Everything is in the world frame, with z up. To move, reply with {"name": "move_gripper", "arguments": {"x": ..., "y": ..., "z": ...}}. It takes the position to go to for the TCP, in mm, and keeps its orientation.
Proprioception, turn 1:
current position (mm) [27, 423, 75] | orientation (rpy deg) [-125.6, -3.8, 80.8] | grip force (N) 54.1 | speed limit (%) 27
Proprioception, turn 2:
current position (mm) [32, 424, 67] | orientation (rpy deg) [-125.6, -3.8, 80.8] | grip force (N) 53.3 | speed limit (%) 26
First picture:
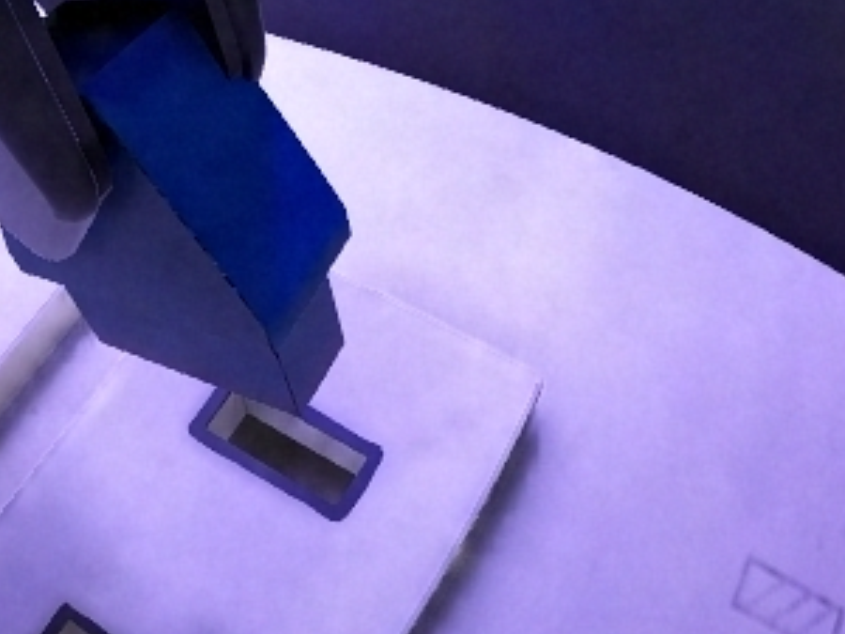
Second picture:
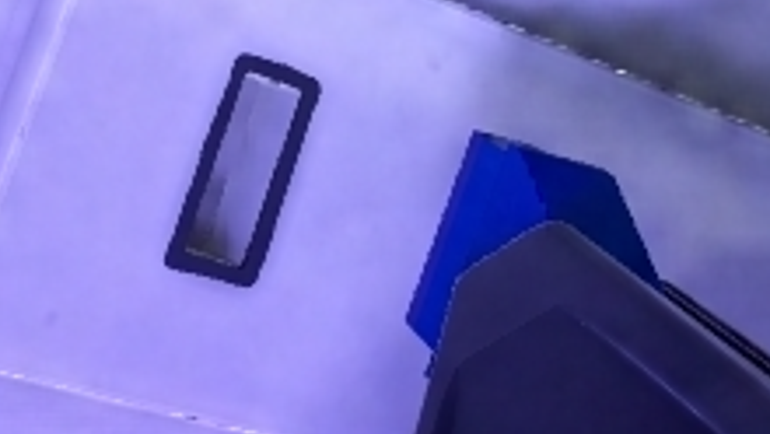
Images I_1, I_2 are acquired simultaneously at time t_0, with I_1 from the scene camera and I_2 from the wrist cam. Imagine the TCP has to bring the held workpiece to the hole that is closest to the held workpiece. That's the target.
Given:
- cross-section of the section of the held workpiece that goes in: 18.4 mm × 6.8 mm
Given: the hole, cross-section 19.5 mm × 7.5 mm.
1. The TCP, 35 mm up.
{"name": "move_gripper", "arguments": {"x": 32, "y": 424, "z": 102}}
